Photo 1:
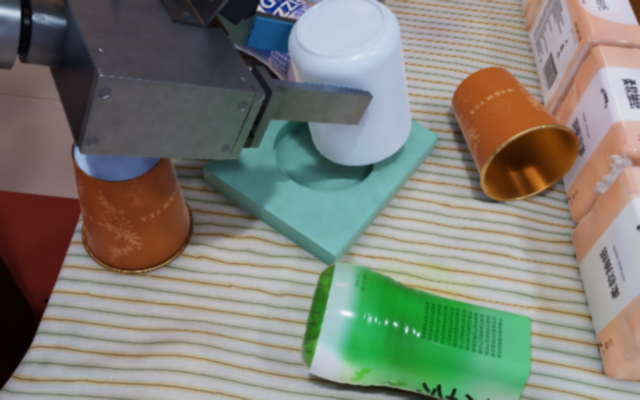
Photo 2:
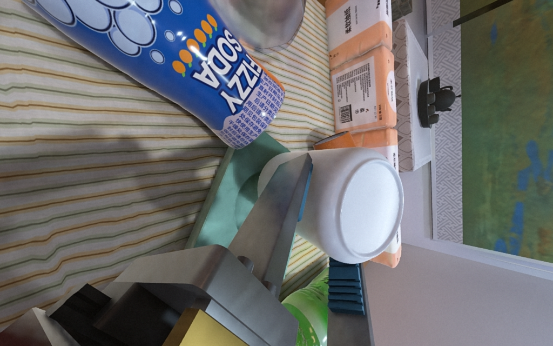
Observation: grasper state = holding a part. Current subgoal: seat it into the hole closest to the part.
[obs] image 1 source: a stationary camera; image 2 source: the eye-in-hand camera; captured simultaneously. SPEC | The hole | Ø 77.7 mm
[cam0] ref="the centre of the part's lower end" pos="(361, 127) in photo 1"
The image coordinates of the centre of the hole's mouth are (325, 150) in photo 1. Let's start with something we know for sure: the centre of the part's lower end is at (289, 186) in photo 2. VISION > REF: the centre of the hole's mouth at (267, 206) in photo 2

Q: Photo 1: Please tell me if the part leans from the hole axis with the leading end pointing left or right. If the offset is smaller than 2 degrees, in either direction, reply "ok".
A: Right
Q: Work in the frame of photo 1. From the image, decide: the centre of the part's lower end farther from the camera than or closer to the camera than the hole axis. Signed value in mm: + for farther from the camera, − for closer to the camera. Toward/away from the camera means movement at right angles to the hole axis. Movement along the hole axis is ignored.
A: 19
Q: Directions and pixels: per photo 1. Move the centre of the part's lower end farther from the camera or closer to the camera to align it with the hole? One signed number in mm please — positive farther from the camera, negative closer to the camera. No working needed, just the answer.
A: -19
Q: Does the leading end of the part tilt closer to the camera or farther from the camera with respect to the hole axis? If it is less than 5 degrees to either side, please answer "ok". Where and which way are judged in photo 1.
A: ok
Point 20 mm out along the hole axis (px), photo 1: (327, 131)
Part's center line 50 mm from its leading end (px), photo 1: (351, 78)
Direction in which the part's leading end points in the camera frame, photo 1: [0.19, 0.58, 0.79]
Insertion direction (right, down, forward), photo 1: [-0.09, 0.59, 0.80]
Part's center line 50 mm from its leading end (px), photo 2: (320, 194)
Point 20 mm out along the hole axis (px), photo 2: (280, 209)
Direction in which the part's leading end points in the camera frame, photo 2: [-0.44, -0.06, 0.89]
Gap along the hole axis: 11 mm
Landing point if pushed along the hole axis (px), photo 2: (282, 186)
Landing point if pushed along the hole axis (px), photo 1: (359, 137)
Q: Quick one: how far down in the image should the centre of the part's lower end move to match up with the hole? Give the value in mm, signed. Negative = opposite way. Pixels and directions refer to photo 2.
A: 25
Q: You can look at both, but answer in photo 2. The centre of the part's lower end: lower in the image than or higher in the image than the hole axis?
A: Higher
